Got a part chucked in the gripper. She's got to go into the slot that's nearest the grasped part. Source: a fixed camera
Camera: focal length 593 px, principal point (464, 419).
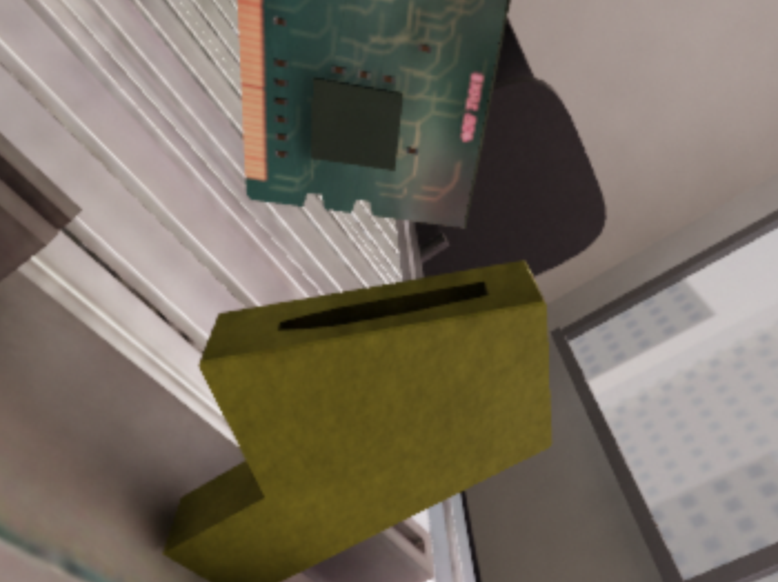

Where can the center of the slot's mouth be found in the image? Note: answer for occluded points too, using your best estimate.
(383, 308)
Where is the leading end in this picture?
(360, 212)
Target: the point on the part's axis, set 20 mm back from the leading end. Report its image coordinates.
(372, 51)
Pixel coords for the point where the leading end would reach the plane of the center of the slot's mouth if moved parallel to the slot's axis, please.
(382, 305)
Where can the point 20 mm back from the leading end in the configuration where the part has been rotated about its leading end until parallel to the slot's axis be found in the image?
(321, 50)
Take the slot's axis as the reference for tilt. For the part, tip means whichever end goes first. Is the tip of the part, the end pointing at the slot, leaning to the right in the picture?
No
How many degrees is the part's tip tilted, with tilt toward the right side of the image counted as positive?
-18°
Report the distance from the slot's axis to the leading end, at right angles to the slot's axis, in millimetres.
0.7 mm
